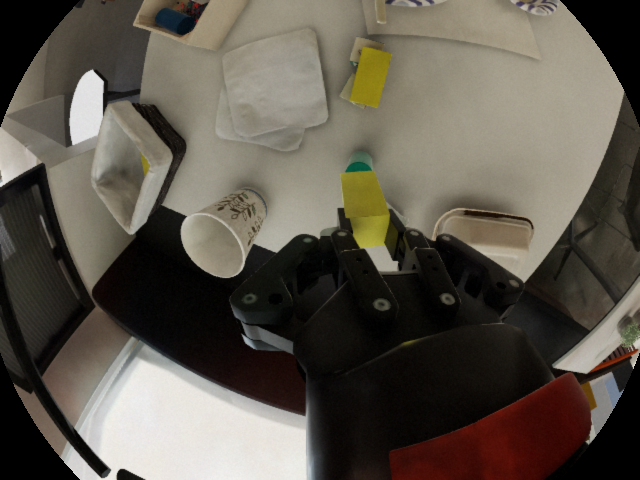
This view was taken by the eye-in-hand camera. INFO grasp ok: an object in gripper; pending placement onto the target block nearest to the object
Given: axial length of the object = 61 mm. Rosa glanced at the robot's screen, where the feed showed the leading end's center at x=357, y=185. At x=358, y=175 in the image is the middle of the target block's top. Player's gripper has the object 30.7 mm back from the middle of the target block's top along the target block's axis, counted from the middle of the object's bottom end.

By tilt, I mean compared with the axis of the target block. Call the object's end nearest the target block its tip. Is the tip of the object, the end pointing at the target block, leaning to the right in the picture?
No
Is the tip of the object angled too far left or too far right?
Too far left
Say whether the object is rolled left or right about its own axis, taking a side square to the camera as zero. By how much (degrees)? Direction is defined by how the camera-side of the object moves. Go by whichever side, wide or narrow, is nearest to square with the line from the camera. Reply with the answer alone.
right, 9.1°
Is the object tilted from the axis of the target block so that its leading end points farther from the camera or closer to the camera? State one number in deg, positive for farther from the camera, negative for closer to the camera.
-11.3
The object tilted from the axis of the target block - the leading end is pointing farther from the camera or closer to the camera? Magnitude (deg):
closer, 11.3°
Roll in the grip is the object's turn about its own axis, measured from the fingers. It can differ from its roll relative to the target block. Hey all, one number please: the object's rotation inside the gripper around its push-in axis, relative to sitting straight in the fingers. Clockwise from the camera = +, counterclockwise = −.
-7.3°
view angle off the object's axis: 32.2°
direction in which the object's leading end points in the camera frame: [0.01, -0.70, 0.71]
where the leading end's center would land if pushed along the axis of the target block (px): x=358, y=175
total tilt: 15.2°
